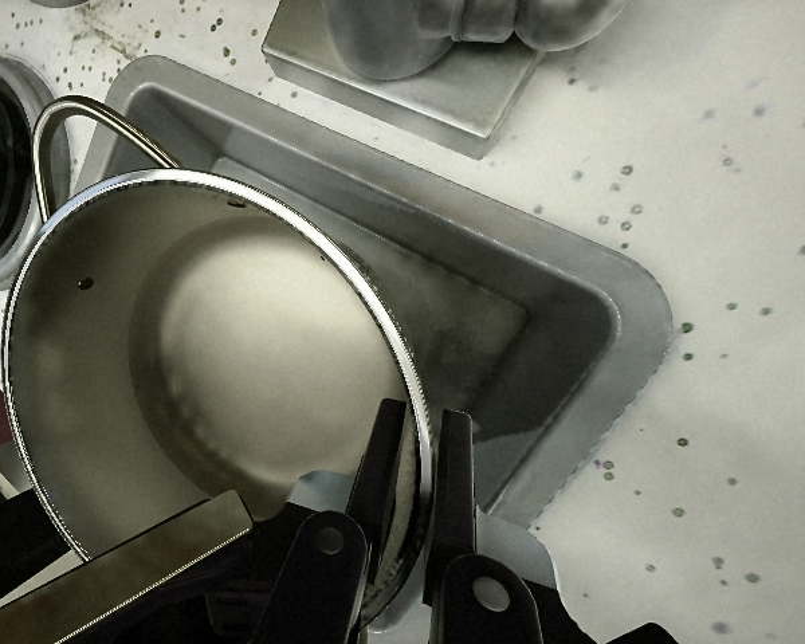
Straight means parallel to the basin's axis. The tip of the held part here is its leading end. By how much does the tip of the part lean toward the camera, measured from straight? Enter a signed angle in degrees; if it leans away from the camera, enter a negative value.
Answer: 4°
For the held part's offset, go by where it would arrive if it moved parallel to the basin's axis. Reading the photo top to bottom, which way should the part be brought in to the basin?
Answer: Toward the top
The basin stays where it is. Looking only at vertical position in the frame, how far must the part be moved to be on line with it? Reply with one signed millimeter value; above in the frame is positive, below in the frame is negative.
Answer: +12.6 mm
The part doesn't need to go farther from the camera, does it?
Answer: Yes, it does.
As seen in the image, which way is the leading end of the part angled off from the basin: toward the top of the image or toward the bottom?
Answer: top
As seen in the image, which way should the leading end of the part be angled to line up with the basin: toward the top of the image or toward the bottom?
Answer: bottom
